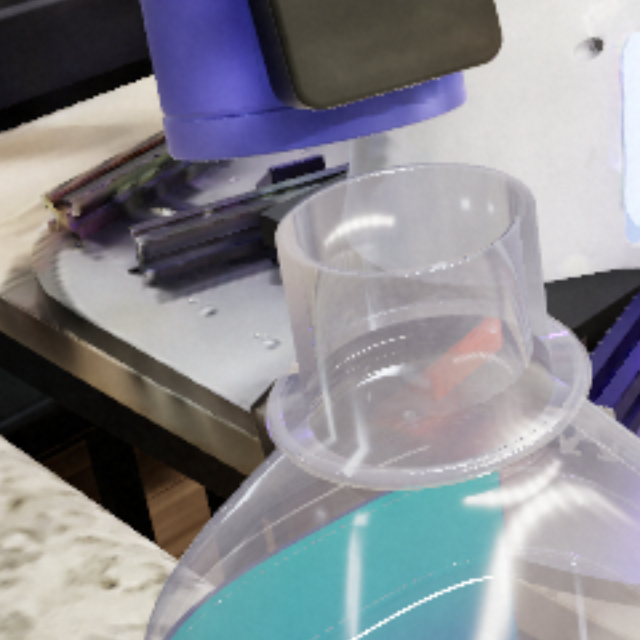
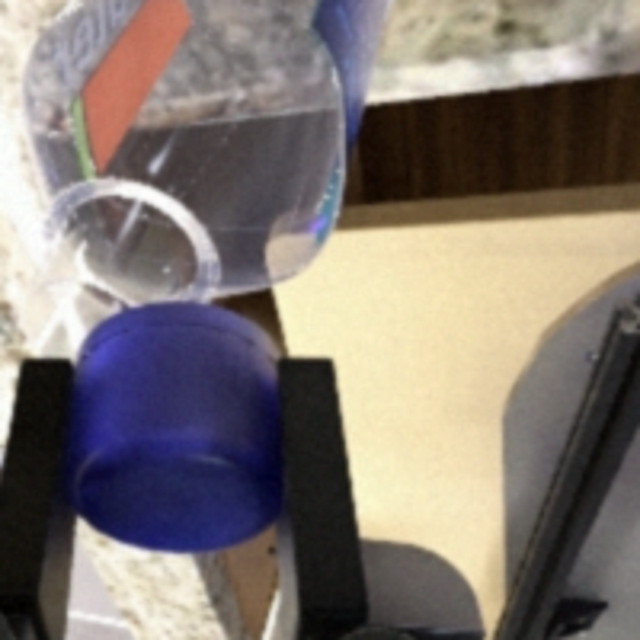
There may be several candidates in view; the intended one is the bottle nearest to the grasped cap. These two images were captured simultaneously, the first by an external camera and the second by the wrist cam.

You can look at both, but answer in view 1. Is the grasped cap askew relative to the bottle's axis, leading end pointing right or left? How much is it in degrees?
Right, 2°
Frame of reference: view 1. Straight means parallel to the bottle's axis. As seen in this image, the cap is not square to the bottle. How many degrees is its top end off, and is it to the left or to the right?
2 degrees, to the left
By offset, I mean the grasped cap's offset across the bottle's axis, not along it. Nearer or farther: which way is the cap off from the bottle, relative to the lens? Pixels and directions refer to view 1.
Farther
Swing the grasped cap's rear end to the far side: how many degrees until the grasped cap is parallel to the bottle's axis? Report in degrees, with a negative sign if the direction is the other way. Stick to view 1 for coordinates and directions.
-15
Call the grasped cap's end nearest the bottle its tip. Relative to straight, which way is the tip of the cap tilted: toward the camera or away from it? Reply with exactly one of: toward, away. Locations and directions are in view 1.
toward
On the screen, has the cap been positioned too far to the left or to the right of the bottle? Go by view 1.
It has been positioned too far to the left.
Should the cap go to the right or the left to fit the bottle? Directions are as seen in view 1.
It should go to the right.
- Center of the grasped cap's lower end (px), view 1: (321, 127)
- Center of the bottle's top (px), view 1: (406, 217)
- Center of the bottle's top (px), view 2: (88, 333)
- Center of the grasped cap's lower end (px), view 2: (177, 370)
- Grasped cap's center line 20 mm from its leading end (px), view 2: (175, 487)
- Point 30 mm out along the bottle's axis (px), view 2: (13, 484)
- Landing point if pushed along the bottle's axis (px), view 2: (186, 347)
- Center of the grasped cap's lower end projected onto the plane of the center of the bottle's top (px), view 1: (328, 168)
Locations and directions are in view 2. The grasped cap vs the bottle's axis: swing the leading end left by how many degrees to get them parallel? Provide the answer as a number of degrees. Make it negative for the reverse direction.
-15
